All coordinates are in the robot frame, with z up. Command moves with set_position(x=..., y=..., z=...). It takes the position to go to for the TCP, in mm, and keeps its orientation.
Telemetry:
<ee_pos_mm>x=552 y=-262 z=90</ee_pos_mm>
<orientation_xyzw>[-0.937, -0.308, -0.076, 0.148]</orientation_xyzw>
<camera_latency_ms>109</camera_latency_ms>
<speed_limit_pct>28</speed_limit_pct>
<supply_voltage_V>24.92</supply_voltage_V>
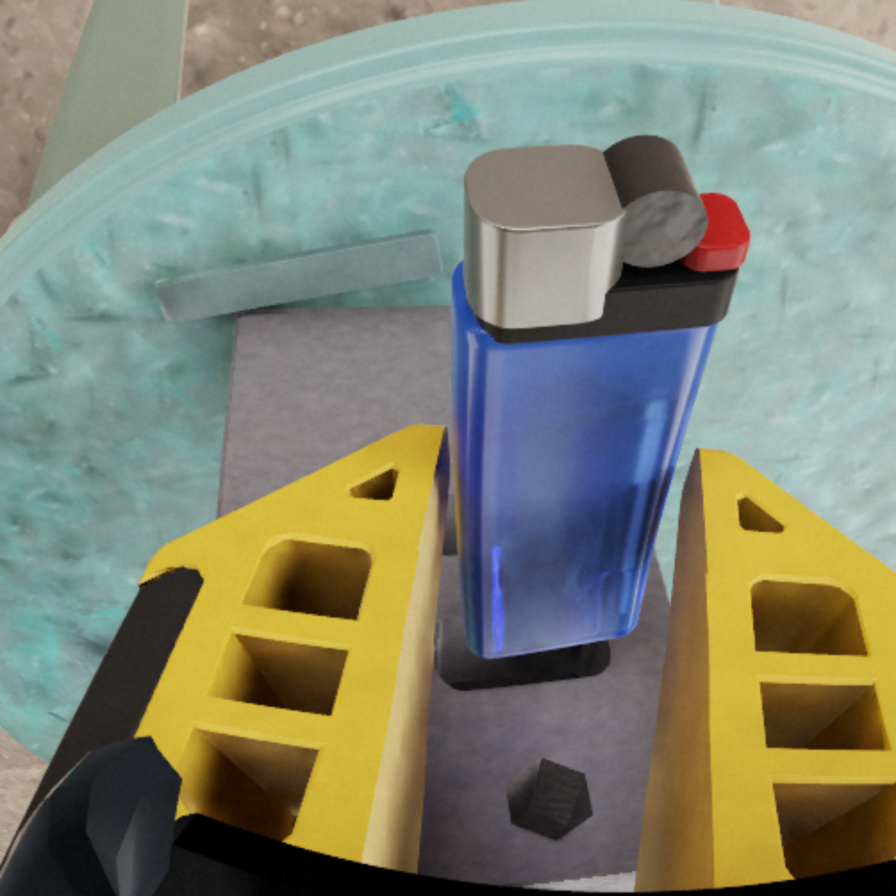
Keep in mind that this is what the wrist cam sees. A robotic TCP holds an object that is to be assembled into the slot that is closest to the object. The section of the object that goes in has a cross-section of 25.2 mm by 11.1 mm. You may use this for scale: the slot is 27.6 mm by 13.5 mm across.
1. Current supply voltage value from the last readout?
24.92 V
